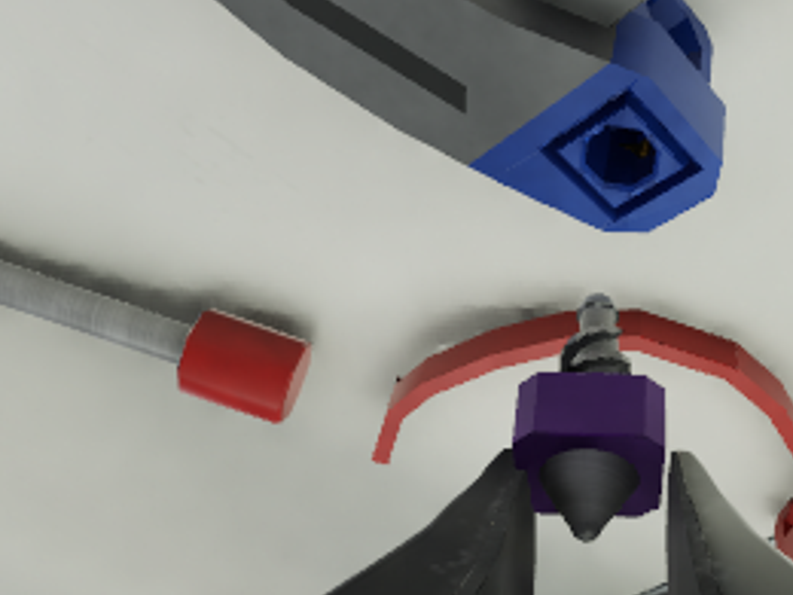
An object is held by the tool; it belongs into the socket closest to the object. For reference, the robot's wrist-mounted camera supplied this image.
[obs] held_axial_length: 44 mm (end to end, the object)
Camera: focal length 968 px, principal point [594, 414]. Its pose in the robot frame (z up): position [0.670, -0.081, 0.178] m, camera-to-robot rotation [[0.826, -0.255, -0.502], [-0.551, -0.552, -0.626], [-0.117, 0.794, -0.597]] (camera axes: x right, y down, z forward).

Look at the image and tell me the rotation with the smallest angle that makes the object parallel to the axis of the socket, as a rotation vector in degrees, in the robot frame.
[-2, -4, 0]
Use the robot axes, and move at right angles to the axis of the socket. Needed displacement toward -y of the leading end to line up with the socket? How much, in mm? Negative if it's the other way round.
-7
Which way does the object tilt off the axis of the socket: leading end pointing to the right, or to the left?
Left
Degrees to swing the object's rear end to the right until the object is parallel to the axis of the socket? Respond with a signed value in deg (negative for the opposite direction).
-4
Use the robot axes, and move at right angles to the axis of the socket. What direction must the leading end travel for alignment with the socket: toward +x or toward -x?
+x
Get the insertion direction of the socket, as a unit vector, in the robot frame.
[0.00, 0.00, -1.00]
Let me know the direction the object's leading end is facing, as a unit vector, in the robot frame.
[-0.07, 0.04, -1.00]
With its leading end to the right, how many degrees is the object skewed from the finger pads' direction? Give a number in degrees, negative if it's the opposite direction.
2
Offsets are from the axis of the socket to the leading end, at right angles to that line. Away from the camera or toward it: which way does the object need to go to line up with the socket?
toward
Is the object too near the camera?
No
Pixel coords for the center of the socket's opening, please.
[619, 159]
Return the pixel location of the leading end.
[598, 303]
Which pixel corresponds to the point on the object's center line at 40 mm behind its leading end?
[587, 513]
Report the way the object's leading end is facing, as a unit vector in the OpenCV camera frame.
[0.04, -0.79, 0.61]
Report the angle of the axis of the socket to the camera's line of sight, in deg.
39 deg
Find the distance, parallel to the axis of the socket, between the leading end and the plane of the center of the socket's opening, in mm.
25 mm
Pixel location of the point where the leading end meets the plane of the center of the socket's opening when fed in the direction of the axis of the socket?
[614, 201]
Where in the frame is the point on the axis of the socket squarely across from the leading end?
[603, 262]
